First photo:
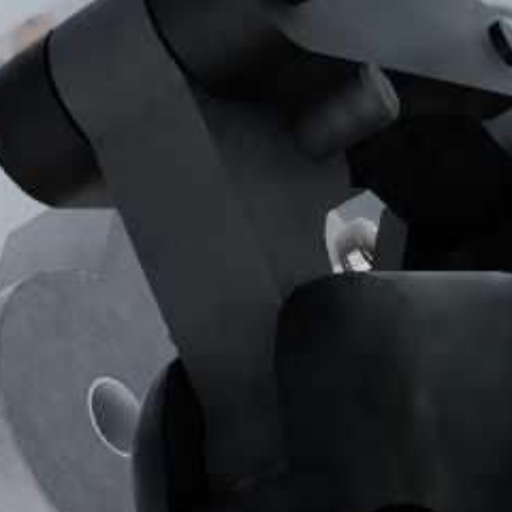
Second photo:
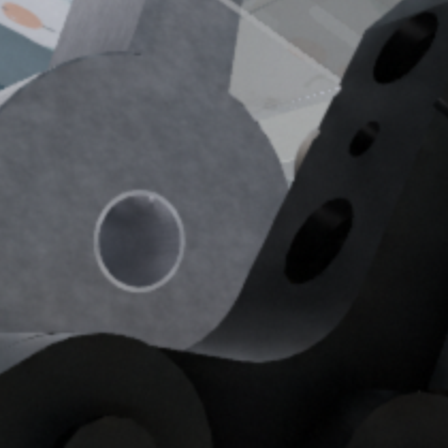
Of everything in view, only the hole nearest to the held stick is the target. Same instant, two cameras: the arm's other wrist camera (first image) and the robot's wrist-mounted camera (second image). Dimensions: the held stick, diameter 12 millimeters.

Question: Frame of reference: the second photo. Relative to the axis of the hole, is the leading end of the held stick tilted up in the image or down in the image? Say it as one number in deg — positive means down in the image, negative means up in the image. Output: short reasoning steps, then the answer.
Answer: Leading end at [332, 182]
10 mm back along its center line: [395, 159]
If it were straight, that would be at [392, 172]
The difference has a component of 12.1 px up in the image
At about 10.26 px/mm, that's 12.1 / 10.26 = 1.2 mm
Its back end leans asin(1.2 / 10) = 7° that way, so its leading end points down in the image
Answer: 7

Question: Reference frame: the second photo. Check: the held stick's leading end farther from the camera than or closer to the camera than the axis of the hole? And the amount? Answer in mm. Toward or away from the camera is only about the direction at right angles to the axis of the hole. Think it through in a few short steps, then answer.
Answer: The second photo: leading end at [332, 182], hole at [140, 240]
The first photo: leading end at [352, 268], hole at [118, 417]
Let g be the gap along the axis, d the offset away from the second photo's camera, and s the offset downward in the second photo
s ≈ -3.6 mm
In the second photo it looks 20.4 mm out along the axis: 0.45 g + 0.89 d + 0.02 s = 20.4
In the first photo it looks 40.4 mm out along the axis: 0.82 g + 0.52 d - 0.26 s = 40.4
Solving: g = 49.4 mm, d = -2.0 mm
Answer: 2.0 mm closer

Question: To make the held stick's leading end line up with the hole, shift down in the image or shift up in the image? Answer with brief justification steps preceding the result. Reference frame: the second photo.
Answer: Leading end at [332, 182], hole at [140, 240]
Gap along the axis ≈ 49.8 mm
Pushed straight in, it lands at [122, 217]
Its miss has a component of 26.0 px up in the image
Scale that way ≈ 7.25 px/mm
Offset = 26.0 / 7.25 = 3.6 mm
Answer: Down
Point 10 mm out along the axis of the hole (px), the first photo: [163, 395]
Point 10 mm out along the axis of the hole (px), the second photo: [174, 236]
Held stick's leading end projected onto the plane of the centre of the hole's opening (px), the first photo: [105, 394]

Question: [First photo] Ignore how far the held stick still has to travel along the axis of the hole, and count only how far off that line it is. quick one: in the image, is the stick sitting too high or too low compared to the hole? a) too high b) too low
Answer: a

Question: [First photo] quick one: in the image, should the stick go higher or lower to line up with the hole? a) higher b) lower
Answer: b

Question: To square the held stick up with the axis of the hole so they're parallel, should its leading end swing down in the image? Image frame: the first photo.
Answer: No

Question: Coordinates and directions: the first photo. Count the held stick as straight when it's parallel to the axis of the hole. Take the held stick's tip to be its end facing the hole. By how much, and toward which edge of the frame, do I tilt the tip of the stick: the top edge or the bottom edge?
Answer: 4° toward the top edge
